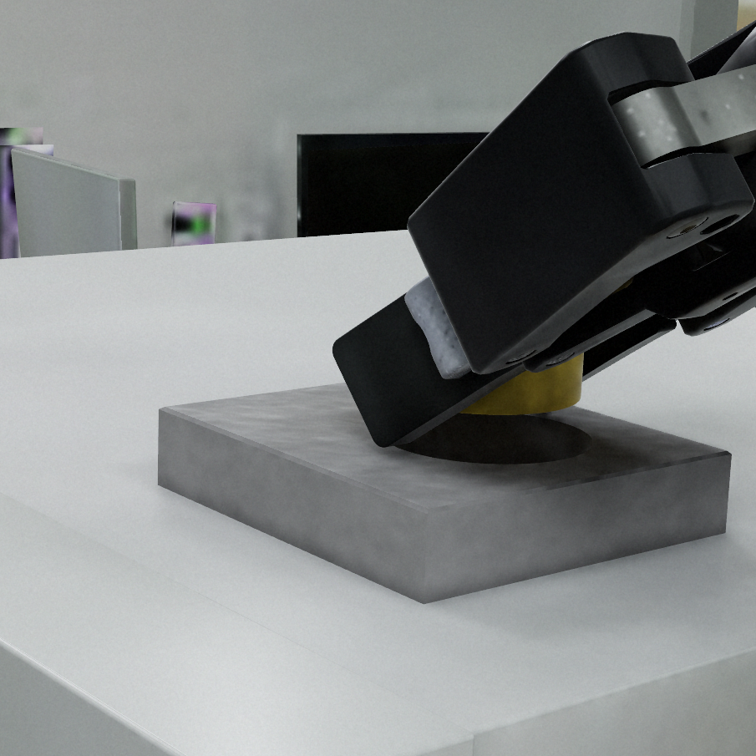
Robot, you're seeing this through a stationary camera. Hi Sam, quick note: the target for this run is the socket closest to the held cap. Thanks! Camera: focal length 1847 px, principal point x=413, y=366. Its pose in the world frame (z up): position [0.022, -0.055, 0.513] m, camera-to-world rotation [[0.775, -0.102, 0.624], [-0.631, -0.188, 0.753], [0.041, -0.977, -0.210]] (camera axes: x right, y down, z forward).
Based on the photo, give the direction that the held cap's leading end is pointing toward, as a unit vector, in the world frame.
[-0.01, 0.00, -1.00]

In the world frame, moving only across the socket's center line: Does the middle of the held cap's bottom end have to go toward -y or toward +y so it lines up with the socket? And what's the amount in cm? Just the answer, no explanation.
0.18 cm -y

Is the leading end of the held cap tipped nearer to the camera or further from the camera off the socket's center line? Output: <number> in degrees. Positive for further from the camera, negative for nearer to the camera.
-1

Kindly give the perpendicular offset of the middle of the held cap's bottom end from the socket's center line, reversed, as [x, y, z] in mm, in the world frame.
[1.0, -1.8, 0.0]

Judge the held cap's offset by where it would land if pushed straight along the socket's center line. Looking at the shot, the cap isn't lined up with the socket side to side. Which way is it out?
Left
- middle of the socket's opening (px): x=486, y=435
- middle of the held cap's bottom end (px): x=478, y=391
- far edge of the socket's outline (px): x=487, y=411
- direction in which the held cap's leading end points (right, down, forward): [-0.05, 0.98, 0.20]
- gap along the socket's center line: 0.82 cm
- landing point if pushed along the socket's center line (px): x=475, y=434
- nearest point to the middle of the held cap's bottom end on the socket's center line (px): x=488, y=393
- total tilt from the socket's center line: 1 degree
